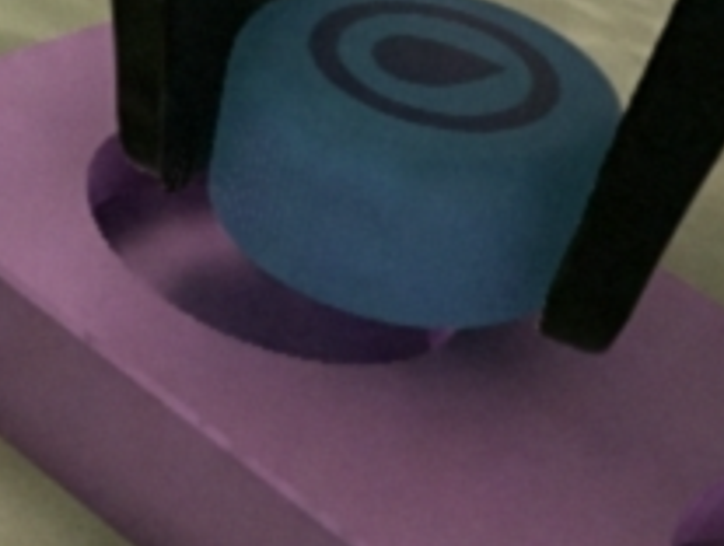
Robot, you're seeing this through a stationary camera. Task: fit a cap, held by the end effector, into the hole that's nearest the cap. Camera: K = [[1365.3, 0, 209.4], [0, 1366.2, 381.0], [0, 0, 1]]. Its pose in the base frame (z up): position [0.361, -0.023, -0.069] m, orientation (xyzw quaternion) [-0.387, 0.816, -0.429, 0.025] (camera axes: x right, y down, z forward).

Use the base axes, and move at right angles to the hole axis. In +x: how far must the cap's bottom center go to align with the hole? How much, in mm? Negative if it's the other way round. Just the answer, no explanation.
6
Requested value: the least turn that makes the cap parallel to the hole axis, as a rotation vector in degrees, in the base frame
[7, -6, 0]
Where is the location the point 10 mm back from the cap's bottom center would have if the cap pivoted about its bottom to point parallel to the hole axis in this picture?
(441, 108)
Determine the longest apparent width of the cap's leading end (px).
382
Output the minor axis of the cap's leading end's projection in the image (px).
209
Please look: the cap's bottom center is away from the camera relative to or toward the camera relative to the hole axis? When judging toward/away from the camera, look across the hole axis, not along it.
away
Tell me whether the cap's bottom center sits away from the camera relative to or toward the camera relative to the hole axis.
away
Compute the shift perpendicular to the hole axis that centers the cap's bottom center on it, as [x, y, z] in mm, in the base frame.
[5.7, 7.3, 0.0]
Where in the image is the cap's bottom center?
(395, 205)
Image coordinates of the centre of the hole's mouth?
(281, 226)
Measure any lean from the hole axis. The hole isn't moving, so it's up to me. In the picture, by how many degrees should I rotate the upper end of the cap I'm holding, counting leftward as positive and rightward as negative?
-9°
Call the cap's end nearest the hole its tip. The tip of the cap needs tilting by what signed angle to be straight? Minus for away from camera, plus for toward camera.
+4°
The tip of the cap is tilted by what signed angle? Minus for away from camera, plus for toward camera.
-4°
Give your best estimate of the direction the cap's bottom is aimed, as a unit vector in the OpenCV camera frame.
[-0.13, 0.73, 0.67]
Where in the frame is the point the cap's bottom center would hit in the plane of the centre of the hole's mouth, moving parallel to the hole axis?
(378, 242)
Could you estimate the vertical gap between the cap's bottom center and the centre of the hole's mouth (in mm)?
4
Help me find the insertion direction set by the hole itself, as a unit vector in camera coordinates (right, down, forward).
[-0.29, 0.72, 0.63]
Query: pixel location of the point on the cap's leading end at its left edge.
(217, 153)
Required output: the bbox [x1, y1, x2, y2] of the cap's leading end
[209, 104, 581, 328]
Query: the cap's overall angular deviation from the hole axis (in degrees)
9
